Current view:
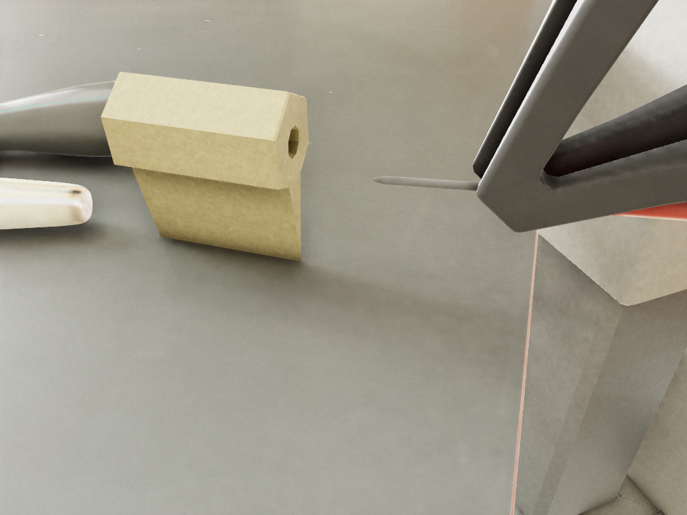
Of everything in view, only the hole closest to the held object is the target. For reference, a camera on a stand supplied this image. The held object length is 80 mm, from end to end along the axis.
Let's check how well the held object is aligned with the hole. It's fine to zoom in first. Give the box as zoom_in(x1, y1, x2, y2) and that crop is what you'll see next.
zoom_in(220, 80, 460, 320)
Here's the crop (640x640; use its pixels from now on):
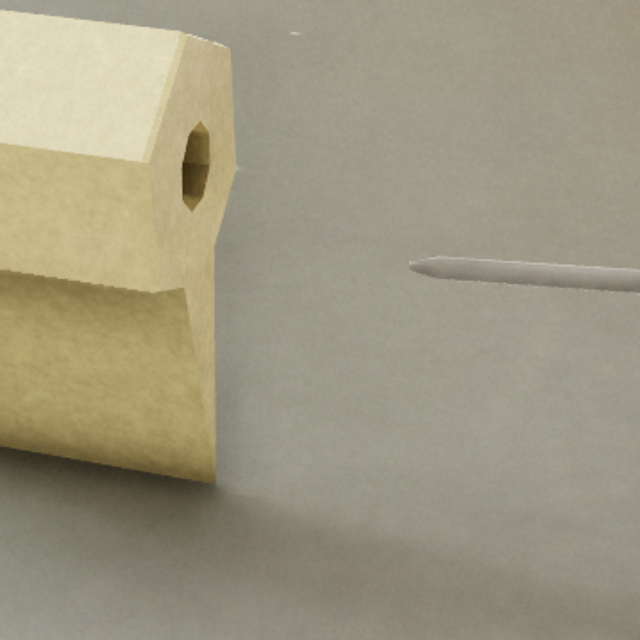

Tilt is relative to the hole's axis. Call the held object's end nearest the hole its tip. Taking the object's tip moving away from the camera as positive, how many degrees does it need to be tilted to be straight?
-4°
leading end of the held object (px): (409, 266)
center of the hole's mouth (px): (196, 166)

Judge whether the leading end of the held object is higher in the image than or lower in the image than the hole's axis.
lower

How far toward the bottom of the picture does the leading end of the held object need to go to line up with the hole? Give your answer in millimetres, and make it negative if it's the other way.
-6.3
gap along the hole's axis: 20.1 mm

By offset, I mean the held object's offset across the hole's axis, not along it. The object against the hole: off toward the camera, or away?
away
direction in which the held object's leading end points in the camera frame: [-0.96, -0.10, 0.28]
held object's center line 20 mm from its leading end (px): (623, 280)
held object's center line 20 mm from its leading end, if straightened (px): (622, 297)
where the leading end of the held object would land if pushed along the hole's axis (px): (206, 236)

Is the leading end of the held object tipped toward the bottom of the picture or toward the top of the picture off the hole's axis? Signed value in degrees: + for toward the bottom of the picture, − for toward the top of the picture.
4

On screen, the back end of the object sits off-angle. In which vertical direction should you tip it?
Down
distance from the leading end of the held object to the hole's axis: 8.7 mm
